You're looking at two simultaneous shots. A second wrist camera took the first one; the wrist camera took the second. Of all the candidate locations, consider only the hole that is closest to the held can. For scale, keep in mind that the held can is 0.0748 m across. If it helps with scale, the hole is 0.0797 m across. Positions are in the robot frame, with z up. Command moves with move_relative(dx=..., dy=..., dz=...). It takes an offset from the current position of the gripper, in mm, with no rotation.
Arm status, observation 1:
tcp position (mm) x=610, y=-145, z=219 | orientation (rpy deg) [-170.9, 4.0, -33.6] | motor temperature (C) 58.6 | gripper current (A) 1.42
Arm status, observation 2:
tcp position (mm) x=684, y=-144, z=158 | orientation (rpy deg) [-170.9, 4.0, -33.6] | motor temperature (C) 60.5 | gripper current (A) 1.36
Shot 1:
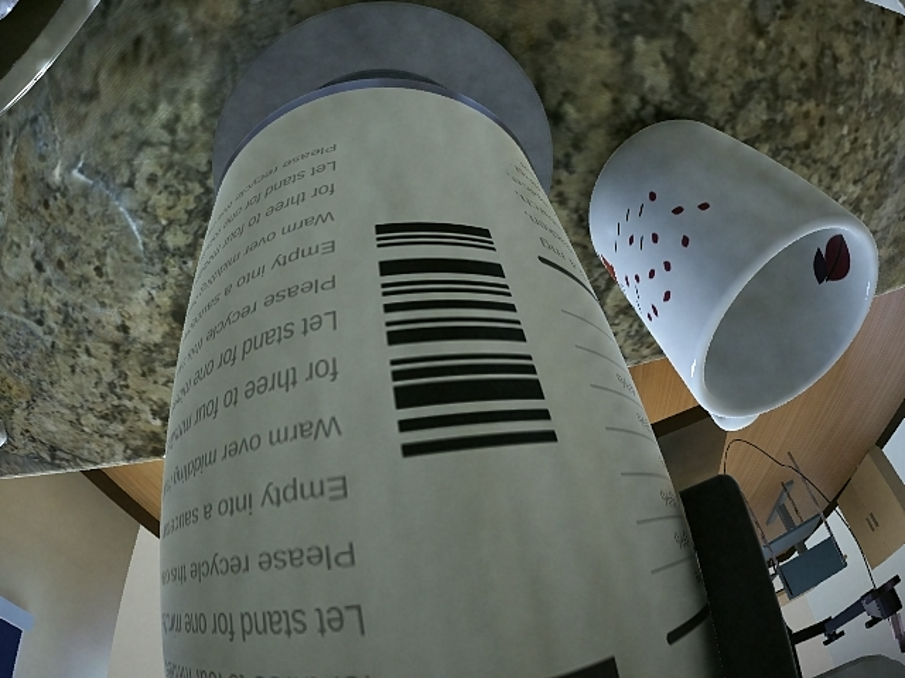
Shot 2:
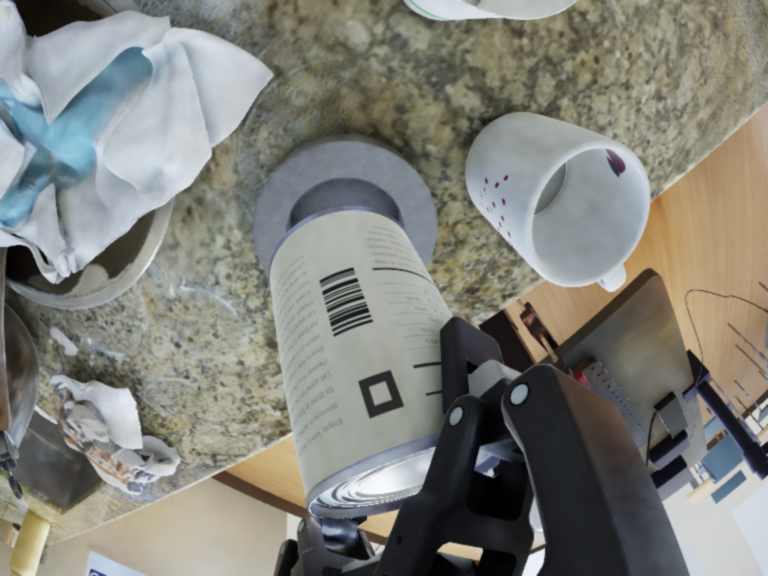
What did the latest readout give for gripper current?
1.36 A
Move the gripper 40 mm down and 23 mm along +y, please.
move_relative(dx=0, dy=23, dz=-40)
